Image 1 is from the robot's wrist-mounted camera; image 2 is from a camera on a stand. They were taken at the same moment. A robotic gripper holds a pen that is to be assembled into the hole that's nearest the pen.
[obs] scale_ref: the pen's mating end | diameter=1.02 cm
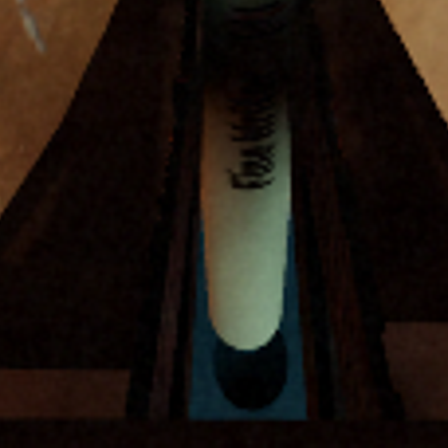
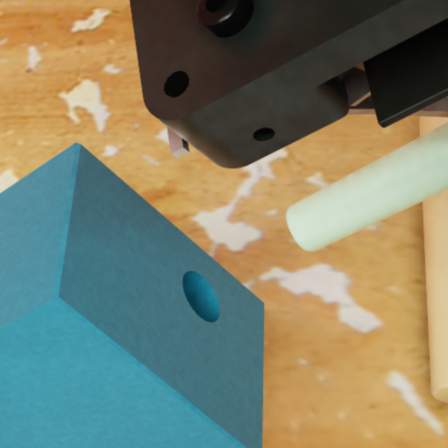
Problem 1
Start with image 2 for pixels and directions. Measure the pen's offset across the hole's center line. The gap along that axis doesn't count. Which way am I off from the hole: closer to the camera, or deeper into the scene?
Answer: Closer to the camera.
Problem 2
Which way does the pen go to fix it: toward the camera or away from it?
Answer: Away from the camera, 1.0 mm.
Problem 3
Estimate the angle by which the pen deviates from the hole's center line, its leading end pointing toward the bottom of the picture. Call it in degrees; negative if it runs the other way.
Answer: -3
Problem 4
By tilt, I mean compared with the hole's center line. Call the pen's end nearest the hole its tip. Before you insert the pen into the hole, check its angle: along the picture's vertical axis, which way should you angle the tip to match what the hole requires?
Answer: Down
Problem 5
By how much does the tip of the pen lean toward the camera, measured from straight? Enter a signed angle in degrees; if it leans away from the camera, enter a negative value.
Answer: 3°
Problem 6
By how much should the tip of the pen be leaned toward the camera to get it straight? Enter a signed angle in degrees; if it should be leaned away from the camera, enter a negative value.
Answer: -3°
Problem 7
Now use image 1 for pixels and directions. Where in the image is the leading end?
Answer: (245, 308)
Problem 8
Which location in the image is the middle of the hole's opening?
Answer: (250, 360)
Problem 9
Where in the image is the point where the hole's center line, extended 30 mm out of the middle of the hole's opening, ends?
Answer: (251, 273)
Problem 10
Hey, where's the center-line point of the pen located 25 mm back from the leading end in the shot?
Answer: (245, 203)
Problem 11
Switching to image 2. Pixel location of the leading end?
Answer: (297, 230)
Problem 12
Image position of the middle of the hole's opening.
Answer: (201, 296)
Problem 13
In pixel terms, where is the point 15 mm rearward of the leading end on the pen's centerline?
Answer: (369, 195)
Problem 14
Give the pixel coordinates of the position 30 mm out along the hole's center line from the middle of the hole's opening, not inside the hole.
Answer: (327, 225)
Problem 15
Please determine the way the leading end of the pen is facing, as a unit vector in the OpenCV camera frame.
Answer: [-0.74, 0.43, 0.52]
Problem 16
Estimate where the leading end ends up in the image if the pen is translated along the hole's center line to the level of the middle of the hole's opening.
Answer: (194, 289)
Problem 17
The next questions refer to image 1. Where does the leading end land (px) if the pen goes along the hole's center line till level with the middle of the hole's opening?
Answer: (245, 378)
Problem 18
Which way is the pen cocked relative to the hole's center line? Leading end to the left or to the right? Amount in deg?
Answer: 0°
